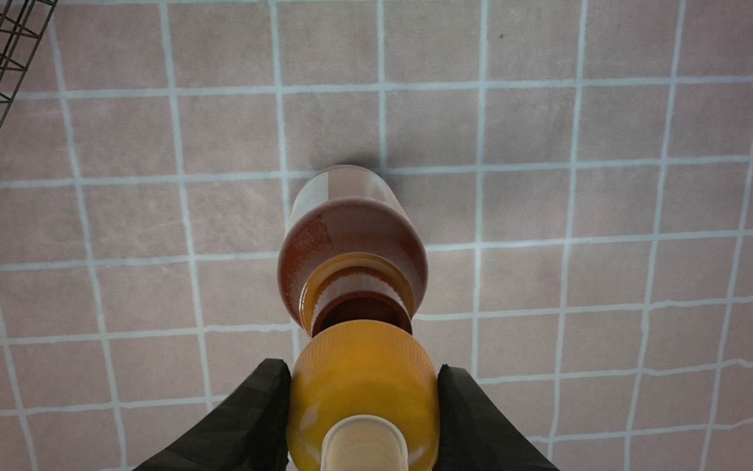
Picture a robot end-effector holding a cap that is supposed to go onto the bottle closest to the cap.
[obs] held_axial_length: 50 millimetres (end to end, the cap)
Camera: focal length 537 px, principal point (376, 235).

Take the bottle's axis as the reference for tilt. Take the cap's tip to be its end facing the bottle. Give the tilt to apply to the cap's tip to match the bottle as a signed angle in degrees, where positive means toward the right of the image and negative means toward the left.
-5°
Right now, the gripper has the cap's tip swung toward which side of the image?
Right
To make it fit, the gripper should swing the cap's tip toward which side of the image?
Left
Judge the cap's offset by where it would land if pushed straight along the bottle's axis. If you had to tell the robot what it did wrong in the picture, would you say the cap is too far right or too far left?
I'd say it's too far left.
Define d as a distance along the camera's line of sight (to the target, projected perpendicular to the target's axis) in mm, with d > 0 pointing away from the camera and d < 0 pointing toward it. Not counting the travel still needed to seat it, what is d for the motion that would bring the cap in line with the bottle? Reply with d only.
-5.2
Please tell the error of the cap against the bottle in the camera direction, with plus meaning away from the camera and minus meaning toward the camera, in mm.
+5.2 mm
